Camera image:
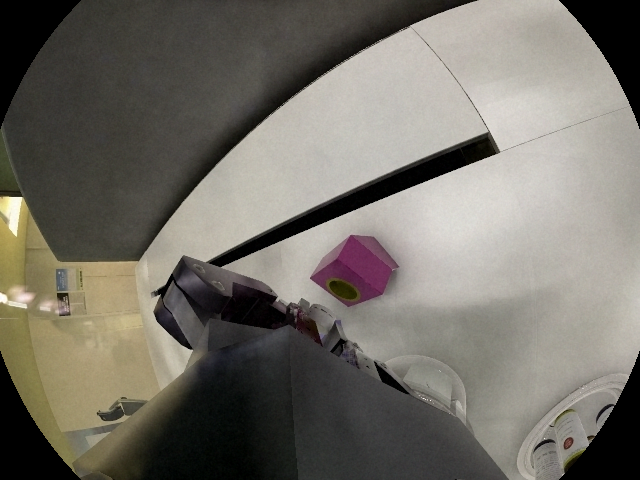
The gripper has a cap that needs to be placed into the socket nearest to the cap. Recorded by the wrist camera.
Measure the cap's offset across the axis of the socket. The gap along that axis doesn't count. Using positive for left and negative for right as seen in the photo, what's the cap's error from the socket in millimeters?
+5.2 mm
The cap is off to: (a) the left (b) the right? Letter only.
a
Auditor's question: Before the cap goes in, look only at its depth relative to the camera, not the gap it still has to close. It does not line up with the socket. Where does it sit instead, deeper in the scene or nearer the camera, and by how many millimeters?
Deeper in the scene, 7.2 mm
